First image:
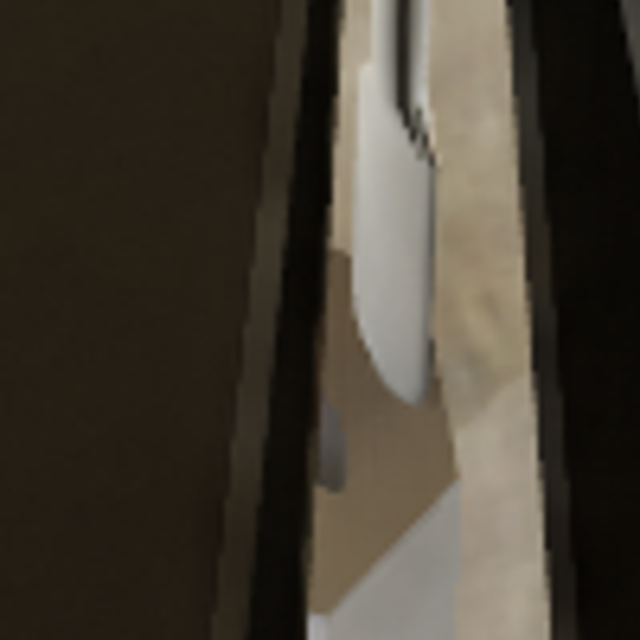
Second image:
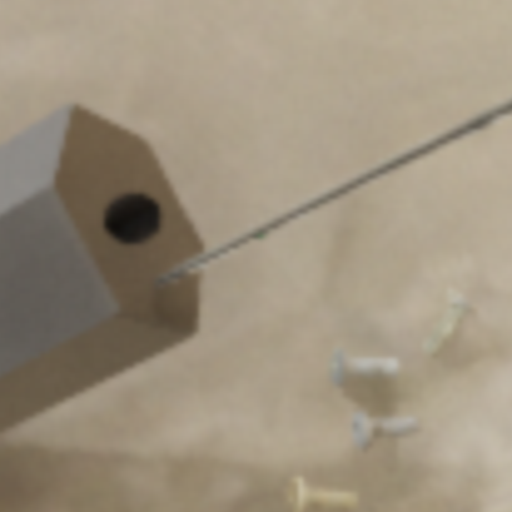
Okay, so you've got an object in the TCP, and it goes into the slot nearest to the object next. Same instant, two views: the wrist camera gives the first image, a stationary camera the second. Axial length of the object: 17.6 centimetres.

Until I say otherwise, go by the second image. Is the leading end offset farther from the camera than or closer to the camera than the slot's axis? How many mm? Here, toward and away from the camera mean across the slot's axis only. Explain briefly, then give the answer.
The second image: leading end at [159, 282], slot at [134, 218]
The first image: leading end at [388, 378], slot at [294, 409]
Let g be the gap along the axis, d the offset away from the second image's camera, and s the offset downward in the second image
s ≈ 4.8 mm
In the second image it looks -0.6 mm out along the axis: 0.89 g + 0.46 d - 0.01 s = -0.6
In the first image it looks 1.1 mm out along the axis: 0.36 g + 0.77 d + 0.53 s = 1.1
Solving: g = 0.5 mm, d = -2.1 mm
Final answer: Closer, 2.1 mm
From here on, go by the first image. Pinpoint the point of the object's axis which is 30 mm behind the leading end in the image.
[397, 103]
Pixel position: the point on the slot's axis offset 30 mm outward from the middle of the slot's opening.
[286, 134]
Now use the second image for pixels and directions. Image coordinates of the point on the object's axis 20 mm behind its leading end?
[403, 158]
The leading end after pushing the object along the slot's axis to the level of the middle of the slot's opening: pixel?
[153, 285]
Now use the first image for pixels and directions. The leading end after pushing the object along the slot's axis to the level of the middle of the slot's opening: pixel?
[388, 382]
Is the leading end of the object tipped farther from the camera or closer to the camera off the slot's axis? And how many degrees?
0°
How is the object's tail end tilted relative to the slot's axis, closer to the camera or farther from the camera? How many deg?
0°
